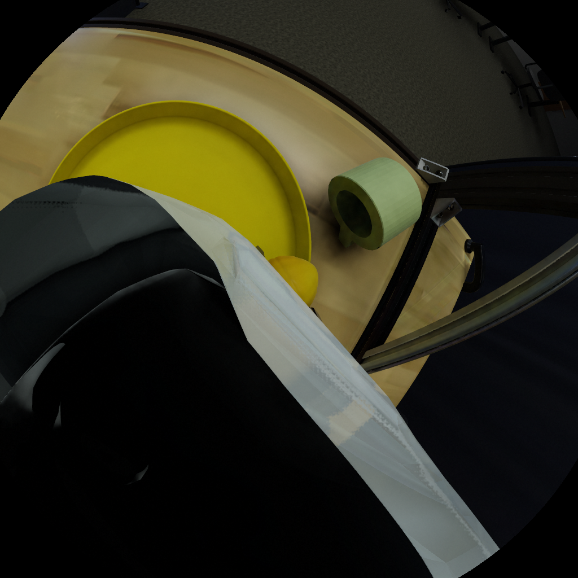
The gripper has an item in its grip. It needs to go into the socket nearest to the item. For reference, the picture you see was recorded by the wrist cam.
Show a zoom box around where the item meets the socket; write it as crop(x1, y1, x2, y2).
crop(270, 160, 480, 370)
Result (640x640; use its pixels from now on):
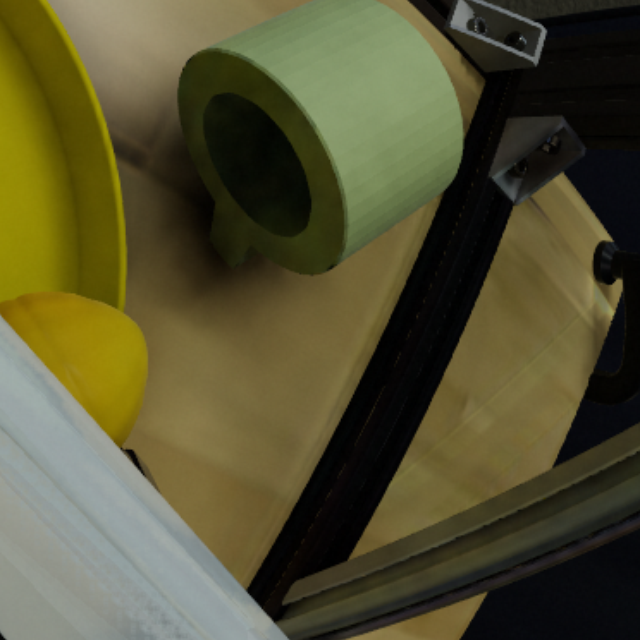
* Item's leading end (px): [138, 330]
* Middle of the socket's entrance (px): [254, 166]
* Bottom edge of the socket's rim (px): [297, 235]
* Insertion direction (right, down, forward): [0.84, -0.54, 0.11]
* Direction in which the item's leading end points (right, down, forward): [0.85, -0.53, 0.03]
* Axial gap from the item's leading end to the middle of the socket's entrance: 51 mm
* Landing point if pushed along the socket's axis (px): [326, 210]
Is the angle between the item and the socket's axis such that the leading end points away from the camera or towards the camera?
Towards
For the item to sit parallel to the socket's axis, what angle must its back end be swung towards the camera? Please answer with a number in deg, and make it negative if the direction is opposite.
4.3
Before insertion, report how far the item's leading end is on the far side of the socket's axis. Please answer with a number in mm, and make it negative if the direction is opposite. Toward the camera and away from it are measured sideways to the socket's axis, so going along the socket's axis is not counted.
-18
